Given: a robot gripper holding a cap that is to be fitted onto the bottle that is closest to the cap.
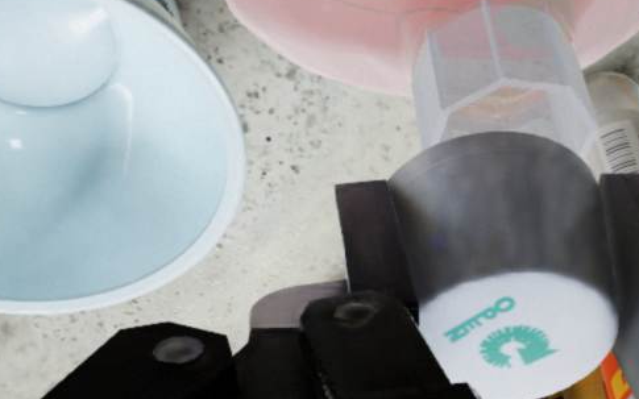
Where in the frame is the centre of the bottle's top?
(510, 145)

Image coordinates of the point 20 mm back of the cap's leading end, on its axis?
(505, 322)

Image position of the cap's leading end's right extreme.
(599, 190)

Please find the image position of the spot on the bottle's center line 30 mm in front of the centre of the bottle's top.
(545, 291)

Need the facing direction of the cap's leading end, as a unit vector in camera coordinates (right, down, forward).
[-0.06, -0.73, 0.68]

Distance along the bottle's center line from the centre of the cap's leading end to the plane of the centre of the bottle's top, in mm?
17.2 mm

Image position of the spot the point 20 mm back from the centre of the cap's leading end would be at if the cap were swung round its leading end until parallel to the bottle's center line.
(507, 322)

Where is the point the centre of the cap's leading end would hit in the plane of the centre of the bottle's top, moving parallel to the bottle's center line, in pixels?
(468, 134)

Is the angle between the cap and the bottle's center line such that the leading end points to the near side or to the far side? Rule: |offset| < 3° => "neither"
neither

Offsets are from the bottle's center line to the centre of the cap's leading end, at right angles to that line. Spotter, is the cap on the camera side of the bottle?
Yes

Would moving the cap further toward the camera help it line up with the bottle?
No

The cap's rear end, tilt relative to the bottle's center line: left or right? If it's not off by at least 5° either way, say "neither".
neither
